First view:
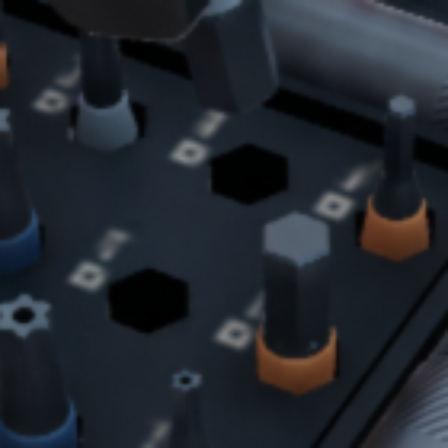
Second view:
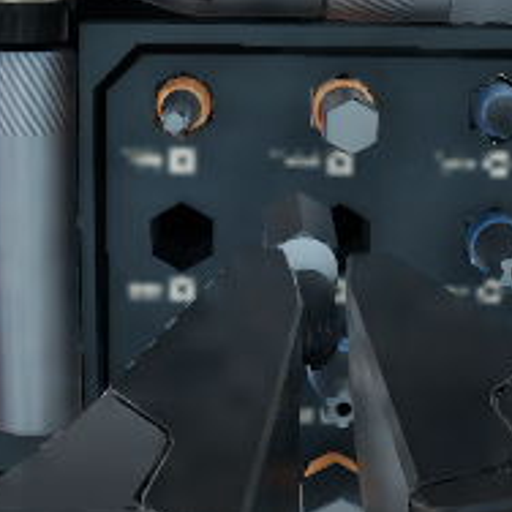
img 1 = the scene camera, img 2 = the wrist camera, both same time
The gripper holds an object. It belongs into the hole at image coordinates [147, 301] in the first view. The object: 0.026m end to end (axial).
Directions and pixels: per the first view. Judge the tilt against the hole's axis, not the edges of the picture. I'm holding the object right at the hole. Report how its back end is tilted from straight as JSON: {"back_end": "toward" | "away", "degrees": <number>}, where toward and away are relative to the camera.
{"back_end": "away", "degrees": 4.4}
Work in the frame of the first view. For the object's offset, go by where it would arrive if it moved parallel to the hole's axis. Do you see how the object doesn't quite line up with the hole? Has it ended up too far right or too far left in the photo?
It's ended up too far right.
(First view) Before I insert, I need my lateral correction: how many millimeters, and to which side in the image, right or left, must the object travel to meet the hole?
8.5 mm, left
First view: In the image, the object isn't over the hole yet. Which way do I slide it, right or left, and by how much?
Left, 8.5 mm
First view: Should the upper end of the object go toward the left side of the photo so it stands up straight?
No
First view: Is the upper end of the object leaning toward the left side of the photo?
Yes
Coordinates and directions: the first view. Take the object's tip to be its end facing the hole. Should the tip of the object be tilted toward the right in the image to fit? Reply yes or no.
no
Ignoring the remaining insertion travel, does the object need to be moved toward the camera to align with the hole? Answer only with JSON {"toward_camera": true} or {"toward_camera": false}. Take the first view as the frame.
{"toward_camera": true}
